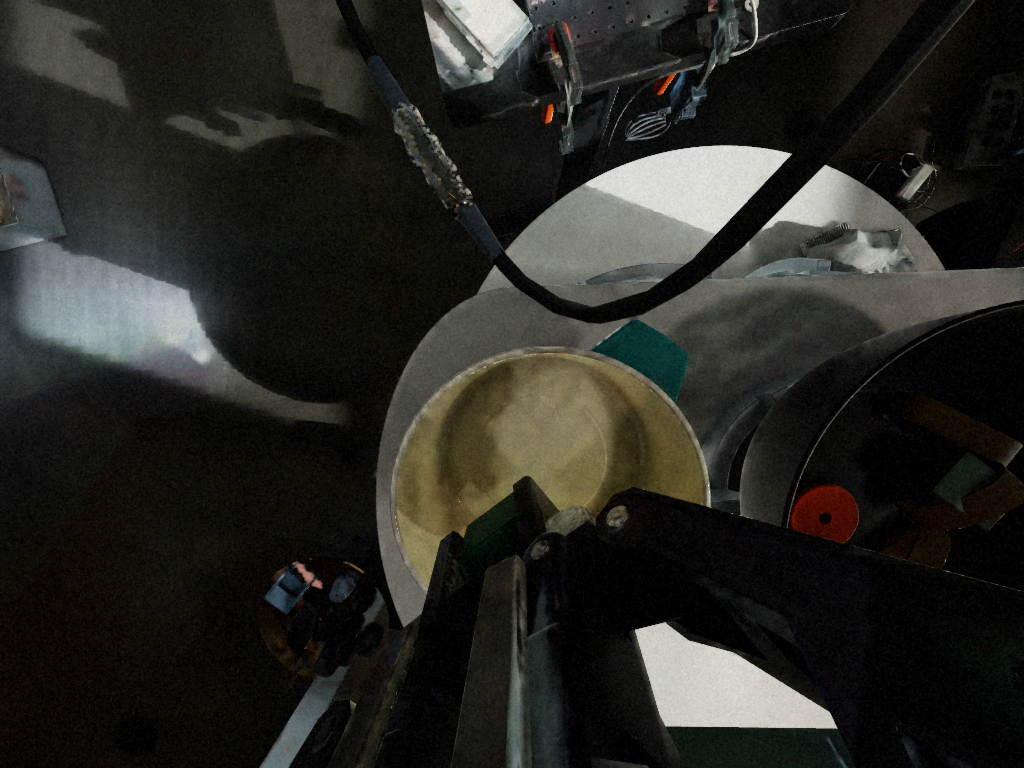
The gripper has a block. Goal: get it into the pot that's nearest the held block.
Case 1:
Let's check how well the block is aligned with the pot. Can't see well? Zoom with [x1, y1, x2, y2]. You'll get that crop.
[160, 158, 770, 768]
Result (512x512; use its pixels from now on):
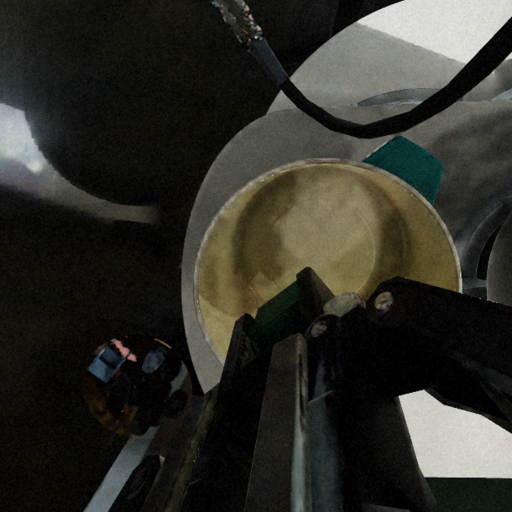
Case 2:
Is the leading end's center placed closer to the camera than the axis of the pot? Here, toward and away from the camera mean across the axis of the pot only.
no
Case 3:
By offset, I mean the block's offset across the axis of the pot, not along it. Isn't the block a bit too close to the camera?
No
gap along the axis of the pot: 2.4 mm
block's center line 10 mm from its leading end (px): (304, 329)
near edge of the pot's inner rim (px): (318, 163)
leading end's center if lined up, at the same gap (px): (325, 295)
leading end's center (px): (304, 316)
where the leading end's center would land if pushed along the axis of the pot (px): (304, 314)
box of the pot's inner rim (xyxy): [197, 163, 456, 410]
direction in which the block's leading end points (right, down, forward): [0.03, -0.10, 0.99]
